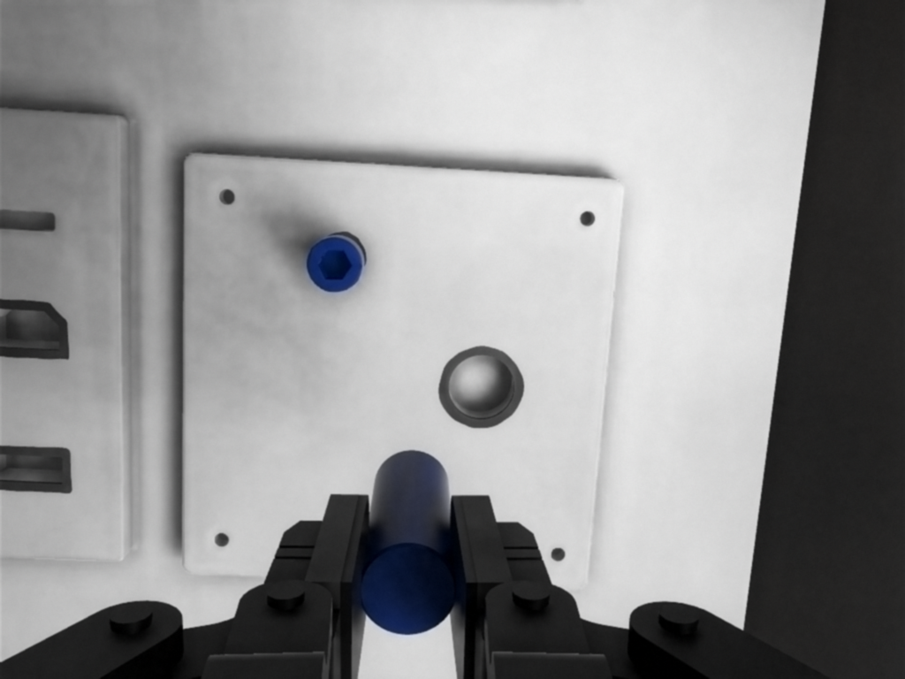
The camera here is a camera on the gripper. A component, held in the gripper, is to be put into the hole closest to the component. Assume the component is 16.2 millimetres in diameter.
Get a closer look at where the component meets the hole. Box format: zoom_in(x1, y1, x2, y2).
zoom_in(260, 289, 650, 679)
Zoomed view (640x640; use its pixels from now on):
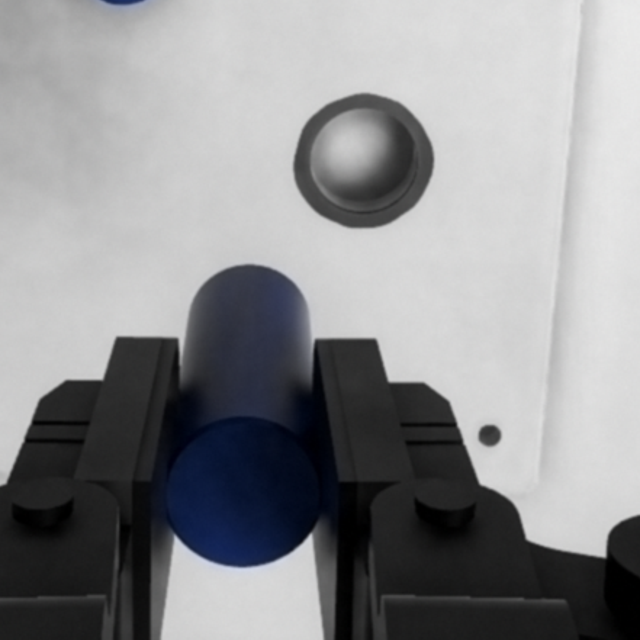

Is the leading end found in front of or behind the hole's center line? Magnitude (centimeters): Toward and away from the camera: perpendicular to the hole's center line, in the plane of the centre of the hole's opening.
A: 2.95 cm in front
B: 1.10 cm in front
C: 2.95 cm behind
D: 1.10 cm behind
D

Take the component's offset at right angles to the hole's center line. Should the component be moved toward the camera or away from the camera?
toward the camera

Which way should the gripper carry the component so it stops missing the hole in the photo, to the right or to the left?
It should carry it to the right.

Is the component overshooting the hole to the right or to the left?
left

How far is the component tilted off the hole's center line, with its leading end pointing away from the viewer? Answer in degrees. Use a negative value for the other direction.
0

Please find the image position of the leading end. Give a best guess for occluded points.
(249, 321)

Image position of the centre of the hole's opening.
(364, 161)

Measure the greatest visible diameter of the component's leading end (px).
122

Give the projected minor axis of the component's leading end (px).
115

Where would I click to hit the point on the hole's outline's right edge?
(418, 156)

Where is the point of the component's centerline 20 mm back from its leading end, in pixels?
(247, 380)

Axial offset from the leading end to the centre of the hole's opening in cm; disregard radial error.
Unclear when looking along the axis: about 2.50 to 4.90 cm. A side view would settle it.

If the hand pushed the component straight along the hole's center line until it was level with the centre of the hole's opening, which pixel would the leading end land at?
(253, 239)

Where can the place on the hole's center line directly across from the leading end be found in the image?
(382, 229)
